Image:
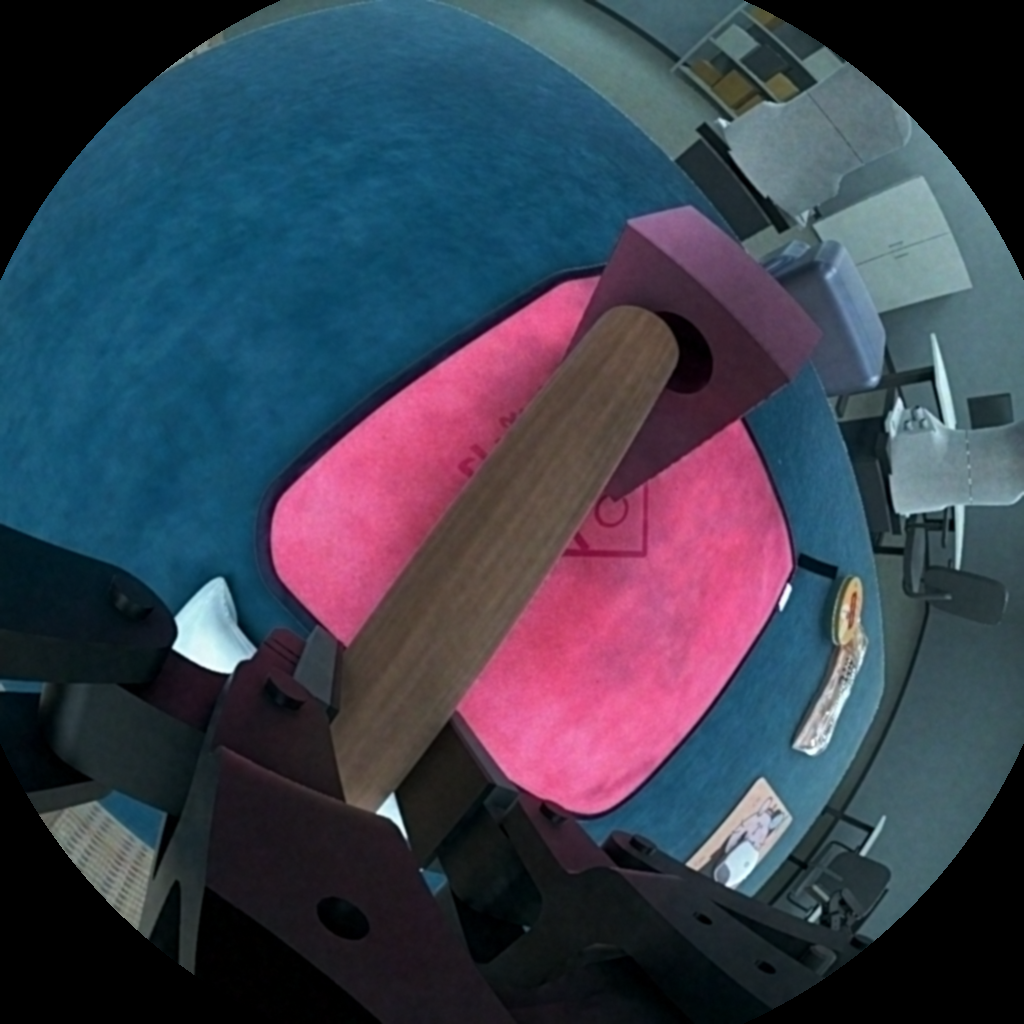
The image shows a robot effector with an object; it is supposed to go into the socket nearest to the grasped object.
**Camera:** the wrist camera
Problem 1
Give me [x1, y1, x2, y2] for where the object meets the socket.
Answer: [280, 180, 810, 710]
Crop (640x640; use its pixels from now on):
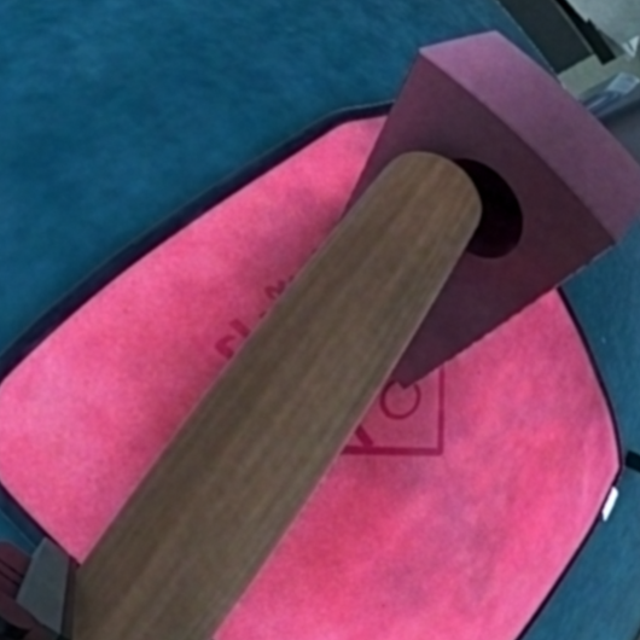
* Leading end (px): (434, 192)
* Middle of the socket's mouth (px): (474, 209)
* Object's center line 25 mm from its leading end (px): (388, 258)
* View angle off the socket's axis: 41°
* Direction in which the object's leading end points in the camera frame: [0.56, -0.79, 0.26]
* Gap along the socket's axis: 3 mm
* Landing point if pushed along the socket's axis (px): (442, 187)
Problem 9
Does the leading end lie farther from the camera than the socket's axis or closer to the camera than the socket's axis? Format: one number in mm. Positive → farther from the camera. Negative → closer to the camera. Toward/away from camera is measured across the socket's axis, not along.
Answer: 4
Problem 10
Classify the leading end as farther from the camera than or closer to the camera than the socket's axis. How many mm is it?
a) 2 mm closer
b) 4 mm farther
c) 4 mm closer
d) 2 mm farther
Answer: b
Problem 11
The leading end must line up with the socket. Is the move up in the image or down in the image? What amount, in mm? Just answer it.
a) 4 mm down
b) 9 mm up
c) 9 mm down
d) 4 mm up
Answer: c
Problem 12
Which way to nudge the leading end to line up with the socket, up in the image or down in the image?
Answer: Down
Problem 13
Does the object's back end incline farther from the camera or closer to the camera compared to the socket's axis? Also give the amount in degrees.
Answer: 2° closer
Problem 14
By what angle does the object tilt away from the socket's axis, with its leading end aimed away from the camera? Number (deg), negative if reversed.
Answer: 2
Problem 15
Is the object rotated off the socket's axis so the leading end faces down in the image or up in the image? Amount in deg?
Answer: 14° up
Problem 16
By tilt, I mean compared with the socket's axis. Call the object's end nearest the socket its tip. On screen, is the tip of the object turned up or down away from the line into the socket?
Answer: up
